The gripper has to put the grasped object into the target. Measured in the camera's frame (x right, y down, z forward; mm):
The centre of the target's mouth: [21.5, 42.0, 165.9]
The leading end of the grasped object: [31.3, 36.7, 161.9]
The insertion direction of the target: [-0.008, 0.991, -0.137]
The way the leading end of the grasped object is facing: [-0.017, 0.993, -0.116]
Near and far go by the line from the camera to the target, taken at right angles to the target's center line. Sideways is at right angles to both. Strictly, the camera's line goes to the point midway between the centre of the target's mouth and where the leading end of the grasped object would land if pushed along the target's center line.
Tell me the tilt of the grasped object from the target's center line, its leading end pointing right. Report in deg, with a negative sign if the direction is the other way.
-0.7
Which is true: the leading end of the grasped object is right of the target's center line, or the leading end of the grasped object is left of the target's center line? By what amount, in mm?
10.4 mm right
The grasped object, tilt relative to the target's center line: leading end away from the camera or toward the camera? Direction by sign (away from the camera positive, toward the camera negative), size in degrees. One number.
+1.1
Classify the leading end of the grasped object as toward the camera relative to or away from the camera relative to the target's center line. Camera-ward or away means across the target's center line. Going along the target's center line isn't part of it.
Toward
